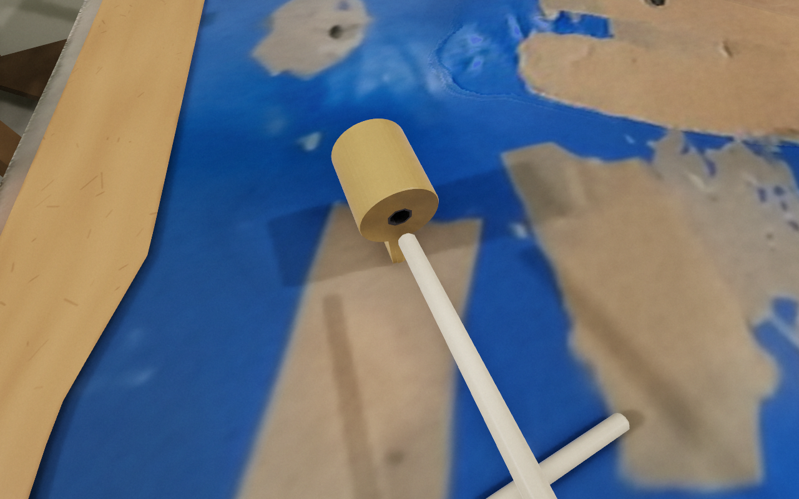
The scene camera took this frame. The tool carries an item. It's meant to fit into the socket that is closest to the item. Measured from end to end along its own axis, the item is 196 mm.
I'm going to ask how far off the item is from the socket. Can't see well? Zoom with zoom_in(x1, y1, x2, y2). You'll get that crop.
zoom_in(320, 190, 460, 330)
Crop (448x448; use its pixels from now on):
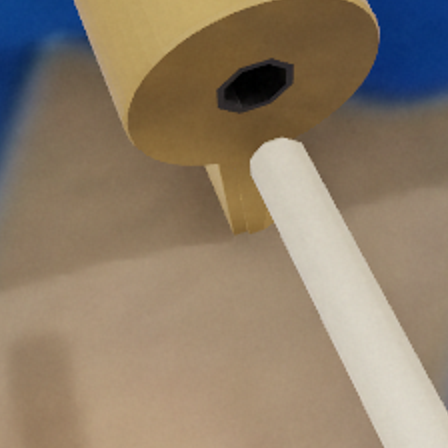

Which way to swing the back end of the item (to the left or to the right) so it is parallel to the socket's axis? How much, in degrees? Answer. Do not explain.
Left, 2 deg

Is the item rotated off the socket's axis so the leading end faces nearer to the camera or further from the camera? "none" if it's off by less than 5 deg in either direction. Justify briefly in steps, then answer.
If it were straight, the item would be seen about 62° from end-on
It's seen about 54° from end-on
Its back end leans 62 - 54 = 8° nearer to the camera, so its leading end points further from the camera
Answer: Further

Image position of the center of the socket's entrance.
(255, 86)

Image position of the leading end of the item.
(273, 152)

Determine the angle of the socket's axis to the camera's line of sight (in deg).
59 deg

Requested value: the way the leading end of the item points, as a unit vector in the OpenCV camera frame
[-0.36, -0.74, 0.57]

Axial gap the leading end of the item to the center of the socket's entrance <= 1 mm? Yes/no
No

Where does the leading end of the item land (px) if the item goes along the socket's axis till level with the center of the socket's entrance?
(242, 84)

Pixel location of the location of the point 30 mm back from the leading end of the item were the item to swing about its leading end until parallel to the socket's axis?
(383, 394)

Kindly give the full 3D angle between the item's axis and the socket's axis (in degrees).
8 deg
